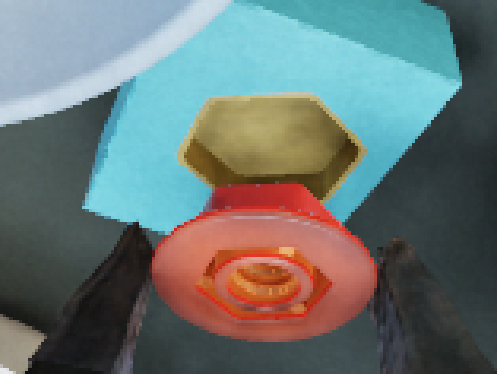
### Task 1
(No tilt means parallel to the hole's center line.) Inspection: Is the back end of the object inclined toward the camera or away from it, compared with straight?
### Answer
The back end is inclined 4.4° toward the camera.
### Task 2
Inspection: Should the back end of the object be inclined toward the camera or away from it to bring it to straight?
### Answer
The back end should be inclined 4.4° away from the camera.
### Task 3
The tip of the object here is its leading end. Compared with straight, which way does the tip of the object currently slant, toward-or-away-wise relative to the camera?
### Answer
Away from the camera
